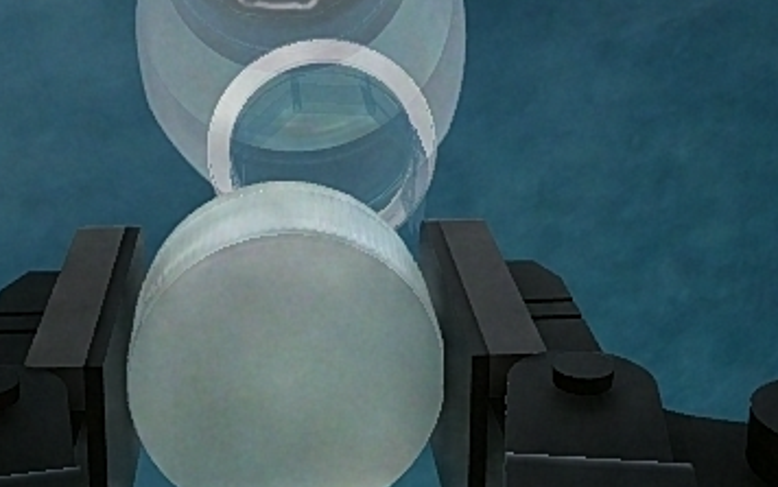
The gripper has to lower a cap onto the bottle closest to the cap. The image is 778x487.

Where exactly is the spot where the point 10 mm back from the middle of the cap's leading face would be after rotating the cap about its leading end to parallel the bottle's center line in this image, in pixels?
[285, 358]
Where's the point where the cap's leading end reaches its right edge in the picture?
[423, 298]
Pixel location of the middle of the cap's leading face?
[283, 315]
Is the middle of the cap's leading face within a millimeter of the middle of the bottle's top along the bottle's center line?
no
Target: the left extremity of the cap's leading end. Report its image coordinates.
[141, 332]
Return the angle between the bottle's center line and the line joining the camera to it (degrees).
21
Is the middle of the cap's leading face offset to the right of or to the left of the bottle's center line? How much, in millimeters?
7 mm left
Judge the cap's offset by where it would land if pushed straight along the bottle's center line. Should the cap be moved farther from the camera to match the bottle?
No
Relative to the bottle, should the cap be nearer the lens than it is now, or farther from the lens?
Nearer
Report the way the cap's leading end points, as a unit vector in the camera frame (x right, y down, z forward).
[-0.09, -0.23, 0.97]
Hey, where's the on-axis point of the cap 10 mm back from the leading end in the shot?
[285, 354]
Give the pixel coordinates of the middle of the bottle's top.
[329, 195]
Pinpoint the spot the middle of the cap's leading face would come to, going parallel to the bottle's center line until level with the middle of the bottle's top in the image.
[278, 231]
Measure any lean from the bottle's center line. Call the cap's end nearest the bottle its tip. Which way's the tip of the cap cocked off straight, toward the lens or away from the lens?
Away
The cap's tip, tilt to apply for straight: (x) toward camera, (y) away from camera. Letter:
x
